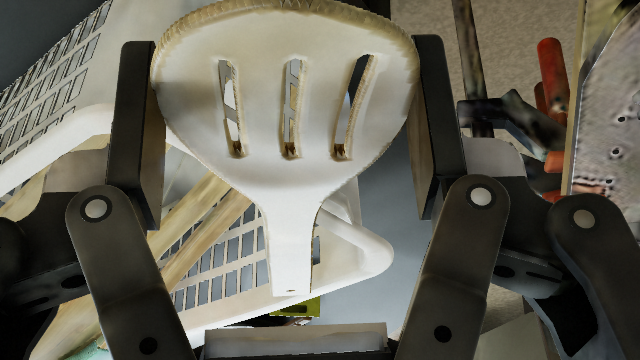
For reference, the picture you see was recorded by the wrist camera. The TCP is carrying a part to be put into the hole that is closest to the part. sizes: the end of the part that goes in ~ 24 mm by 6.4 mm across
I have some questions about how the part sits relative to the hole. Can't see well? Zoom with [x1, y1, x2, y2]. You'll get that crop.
[240, 240, 340, 340]
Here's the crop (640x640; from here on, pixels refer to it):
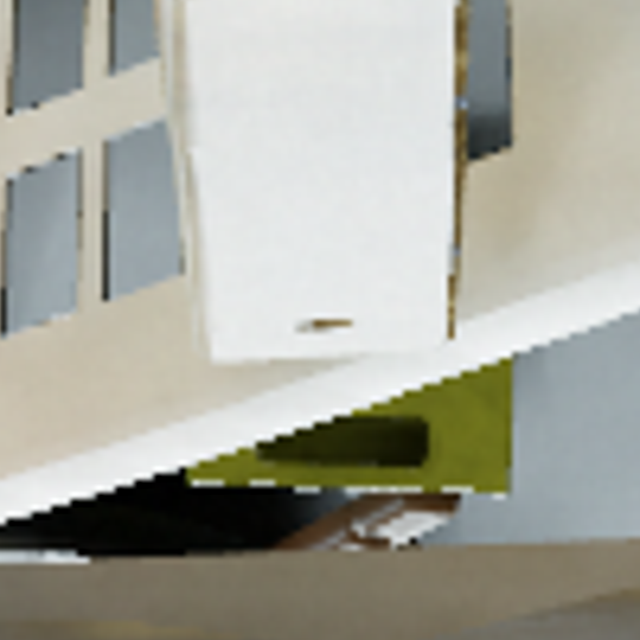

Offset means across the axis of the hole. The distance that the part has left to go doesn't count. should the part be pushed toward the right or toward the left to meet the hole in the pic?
toward the left

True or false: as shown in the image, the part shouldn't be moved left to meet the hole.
False

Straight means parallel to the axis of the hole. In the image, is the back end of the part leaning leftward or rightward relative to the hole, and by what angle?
Rightward, 2°

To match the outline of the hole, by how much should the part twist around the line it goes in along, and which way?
Clockwise, 5°.

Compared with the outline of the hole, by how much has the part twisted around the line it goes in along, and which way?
Anticlockwise, 5°.

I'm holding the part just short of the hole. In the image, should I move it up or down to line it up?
down

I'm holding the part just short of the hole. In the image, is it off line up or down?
up

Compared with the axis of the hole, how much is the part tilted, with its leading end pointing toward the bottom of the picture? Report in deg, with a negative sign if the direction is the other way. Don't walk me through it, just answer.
8

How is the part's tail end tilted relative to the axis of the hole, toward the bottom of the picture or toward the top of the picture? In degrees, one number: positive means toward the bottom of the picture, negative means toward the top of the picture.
-8

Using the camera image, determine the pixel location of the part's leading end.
[322, 324]

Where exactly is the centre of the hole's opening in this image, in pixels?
[340, 440]

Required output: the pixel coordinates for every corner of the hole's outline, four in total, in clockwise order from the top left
[253, 411], [430, 417], [428, 468], [251, 462]

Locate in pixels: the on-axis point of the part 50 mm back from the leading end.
[327, 219]

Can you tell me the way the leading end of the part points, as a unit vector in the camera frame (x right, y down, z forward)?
[-0.05, 0.32, 0.95]

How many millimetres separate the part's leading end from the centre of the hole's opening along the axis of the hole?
Can't tell exactly when looking along the axis: roughly 163 to 228 mm. A side view would help.

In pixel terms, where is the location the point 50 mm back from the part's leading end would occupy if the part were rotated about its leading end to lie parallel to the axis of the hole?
[307, 309]

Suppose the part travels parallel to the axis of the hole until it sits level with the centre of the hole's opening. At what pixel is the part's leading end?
[360, 364]
